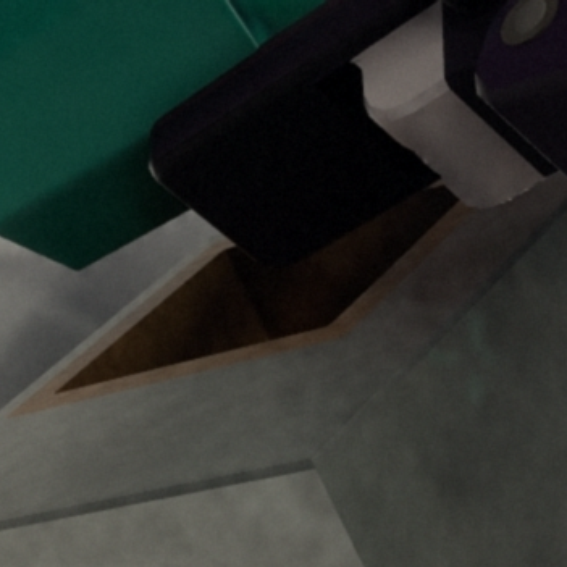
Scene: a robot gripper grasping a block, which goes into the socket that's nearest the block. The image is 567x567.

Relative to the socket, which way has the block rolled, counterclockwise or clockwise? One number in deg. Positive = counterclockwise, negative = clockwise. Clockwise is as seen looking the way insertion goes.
+14
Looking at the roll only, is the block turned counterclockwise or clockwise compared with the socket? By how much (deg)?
14° counterclockwise
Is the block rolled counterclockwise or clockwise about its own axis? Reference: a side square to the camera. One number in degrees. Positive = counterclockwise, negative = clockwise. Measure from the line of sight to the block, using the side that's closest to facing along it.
-27
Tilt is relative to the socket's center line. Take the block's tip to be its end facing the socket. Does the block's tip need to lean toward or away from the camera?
It needs to lean away from the camera.
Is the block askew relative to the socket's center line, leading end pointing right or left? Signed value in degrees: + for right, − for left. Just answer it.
+7
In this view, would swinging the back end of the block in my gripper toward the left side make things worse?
Yes
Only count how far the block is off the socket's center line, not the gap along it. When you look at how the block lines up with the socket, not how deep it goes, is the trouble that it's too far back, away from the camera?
No
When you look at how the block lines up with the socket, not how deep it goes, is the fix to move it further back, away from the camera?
Yes
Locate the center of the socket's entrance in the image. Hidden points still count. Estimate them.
(270, 283)
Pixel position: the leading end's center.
(231, 173)
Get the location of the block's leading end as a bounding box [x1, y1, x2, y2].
[70, 65, 396, 279]
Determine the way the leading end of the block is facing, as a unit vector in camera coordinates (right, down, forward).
[0.55, 0.80, 0.25]
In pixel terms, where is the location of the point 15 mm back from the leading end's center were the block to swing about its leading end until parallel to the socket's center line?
(173, 53)
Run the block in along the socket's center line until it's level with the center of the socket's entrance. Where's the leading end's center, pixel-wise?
(283, 280)
